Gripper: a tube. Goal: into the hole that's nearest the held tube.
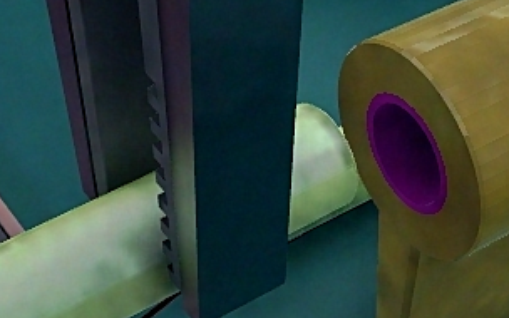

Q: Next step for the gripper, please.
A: Move the tube 4.8 mm toward the bottom of the picture and 1.0 mm away from the viewer. Then push it straight in.

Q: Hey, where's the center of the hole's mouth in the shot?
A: (405, 155)

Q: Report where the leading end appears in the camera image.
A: (330, 150)

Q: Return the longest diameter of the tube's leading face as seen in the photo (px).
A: 110 px

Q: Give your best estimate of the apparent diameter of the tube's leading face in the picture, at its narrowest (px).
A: 45 px

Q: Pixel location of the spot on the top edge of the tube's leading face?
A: (305, 100)

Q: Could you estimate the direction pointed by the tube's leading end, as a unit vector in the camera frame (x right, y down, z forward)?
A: [0.76, -0.46, 0.45]

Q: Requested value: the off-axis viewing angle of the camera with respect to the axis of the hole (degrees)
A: 62 degrees

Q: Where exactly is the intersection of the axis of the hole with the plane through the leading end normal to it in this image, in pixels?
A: (344, 184)

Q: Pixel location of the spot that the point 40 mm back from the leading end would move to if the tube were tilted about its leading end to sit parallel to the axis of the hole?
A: (52, 279)

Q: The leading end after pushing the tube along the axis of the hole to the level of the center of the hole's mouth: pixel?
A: (393, 121)
